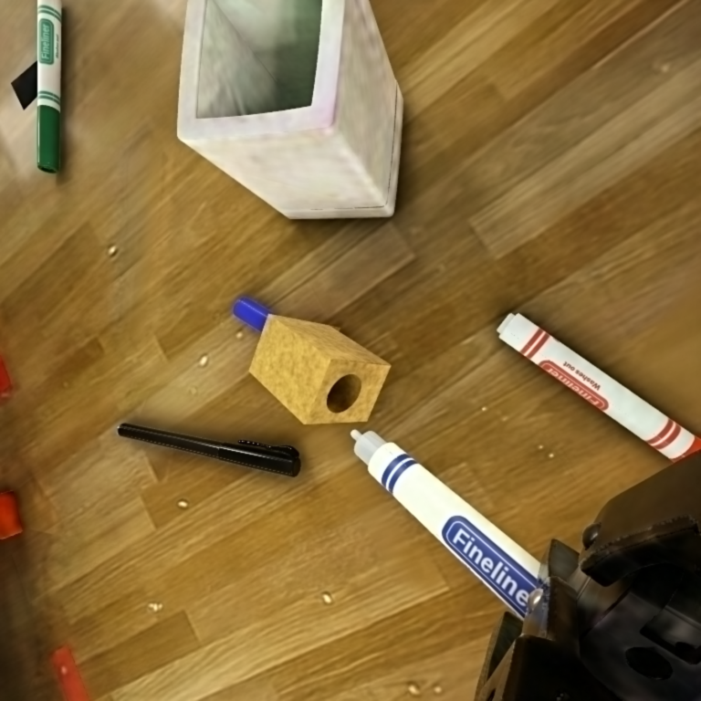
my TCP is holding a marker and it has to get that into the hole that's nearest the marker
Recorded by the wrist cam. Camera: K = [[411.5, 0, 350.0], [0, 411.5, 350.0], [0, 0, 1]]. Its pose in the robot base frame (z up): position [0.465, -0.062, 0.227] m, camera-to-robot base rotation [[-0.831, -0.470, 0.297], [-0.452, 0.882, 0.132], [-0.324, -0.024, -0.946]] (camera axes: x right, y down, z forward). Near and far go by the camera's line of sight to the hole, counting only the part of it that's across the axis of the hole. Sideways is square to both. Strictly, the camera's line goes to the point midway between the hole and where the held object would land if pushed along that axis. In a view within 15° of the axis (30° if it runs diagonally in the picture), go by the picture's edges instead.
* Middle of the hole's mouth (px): (344, 393)
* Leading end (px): (352, 431)
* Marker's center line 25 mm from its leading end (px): (395, 470)
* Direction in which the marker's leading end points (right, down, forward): [-0.62, -0.42, 0.66]
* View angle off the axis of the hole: 52 degrees
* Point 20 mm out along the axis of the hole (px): (375, 418)
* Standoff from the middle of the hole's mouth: 18.2 mm
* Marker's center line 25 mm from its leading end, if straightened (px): (396, 470)
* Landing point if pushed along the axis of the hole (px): (324, 407)
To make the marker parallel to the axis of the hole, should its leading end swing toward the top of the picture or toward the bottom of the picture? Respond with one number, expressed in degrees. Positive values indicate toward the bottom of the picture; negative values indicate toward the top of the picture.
1
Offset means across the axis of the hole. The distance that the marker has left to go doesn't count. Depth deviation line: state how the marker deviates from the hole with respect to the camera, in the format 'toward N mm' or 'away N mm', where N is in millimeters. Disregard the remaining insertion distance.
toward 4.3 mm
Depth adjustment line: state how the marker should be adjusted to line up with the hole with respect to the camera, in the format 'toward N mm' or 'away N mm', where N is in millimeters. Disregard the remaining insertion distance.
away 4.3 mm
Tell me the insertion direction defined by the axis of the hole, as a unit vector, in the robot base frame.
[0.92, 0.00, -0.40]
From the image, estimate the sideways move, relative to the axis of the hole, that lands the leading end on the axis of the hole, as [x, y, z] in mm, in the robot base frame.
[-2.9, -8.0, -6.7]
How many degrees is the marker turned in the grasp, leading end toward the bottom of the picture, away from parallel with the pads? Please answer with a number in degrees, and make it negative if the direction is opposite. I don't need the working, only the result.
1
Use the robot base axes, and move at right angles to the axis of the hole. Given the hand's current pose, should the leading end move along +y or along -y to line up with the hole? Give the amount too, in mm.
8.0 mm -y
